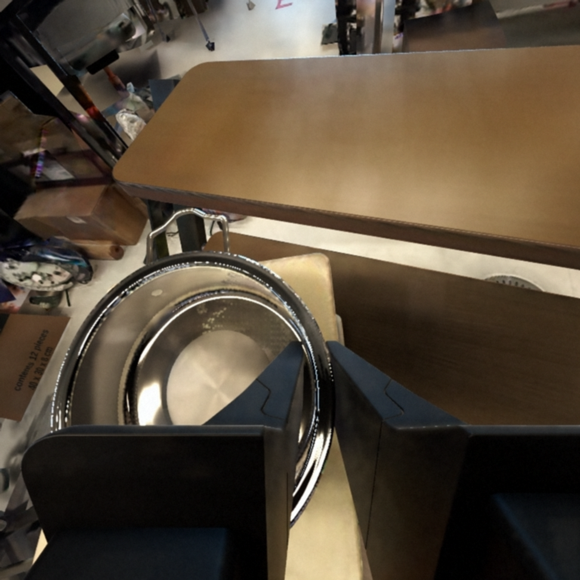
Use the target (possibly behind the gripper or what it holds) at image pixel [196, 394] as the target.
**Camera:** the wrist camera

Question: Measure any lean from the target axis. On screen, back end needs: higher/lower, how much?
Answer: Higher, 10°
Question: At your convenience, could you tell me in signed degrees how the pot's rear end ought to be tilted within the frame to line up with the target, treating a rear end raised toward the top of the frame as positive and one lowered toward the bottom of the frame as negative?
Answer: +10°
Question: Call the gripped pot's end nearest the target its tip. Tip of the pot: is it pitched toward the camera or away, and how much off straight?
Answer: Away, 3°
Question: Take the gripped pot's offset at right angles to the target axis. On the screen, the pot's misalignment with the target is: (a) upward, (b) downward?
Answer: (a) upward
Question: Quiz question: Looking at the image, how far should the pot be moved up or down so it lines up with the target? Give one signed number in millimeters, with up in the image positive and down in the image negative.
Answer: -5 mm
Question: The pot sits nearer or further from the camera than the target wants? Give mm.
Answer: Nearer, 24 mm.
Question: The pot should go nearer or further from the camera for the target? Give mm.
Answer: Further, 24 mm.
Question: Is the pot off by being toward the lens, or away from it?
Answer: Toward the lens, 24 mm.
